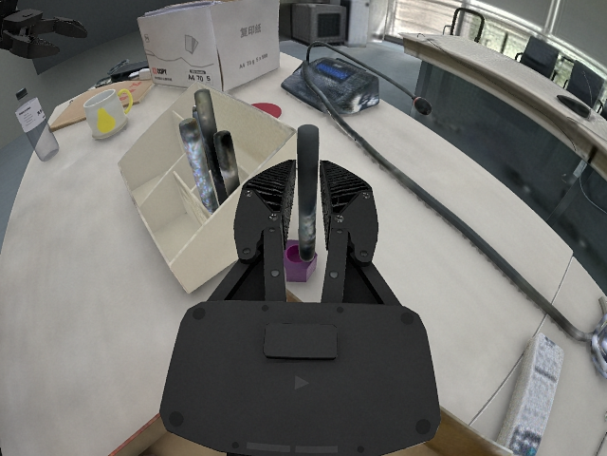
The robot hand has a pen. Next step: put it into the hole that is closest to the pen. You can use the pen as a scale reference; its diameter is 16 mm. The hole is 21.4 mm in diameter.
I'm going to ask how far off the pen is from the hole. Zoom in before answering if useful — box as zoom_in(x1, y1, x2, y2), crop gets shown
zoom_in(260, 200, 360, 300)
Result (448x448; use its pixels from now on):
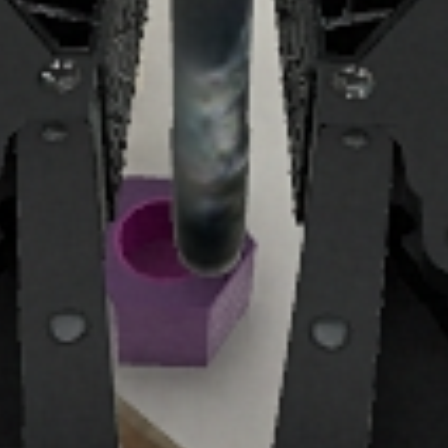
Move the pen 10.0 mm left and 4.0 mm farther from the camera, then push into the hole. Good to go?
Yes. It's already straight, so go ahead.
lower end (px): [209, 252]
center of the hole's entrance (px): [165, 239]
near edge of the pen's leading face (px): [209, 279]
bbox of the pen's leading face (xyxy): [177, 226, 241, 279]
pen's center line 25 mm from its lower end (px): [210, 184]
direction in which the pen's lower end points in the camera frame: [0.00, 0.64, 0.77]
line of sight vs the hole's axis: 34°
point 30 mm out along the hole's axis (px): [165, 157]
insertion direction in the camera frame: [-0.02, 0.64, 0.77]
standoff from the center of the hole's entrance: 1.2 mm
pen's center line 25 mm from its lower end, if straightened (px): [212, 184]
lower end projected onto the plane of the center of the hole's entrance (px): [209, 255]
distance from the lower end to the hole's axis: 10.8 mm
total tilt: 1°
